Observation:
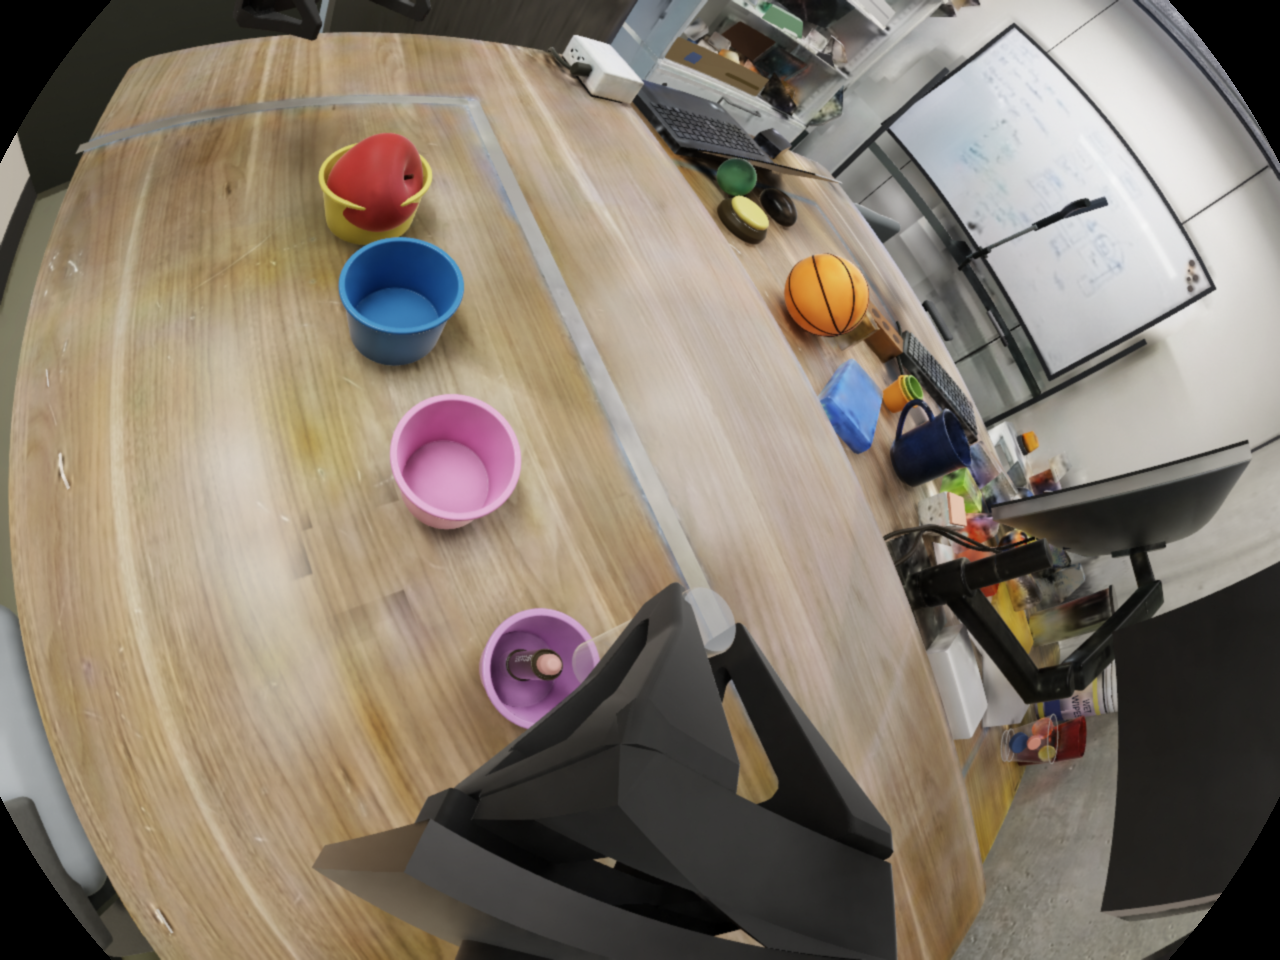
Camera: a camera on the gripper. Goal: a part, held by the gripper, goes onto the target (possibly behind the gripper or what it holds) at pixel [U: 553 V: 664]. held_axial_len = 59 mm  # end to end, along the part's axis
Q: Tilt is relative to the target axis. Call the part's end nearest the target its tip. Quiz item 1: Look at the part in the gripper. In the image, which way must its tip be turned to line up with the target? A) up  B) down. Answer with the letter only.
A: A
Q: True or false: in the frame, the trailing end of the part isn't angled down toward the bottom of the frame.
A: True
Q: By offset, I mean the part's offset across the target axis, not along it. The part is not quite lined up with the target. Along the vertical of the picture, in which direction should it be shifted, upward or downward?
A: Upward
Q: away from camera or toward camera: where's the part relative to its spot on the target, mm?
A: toward camera, 3 mm
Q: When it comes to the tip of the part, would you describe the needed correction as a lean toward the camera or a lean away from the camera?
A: Away
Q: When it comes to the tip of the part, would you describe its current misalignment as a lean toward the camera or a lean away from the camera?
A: Toward
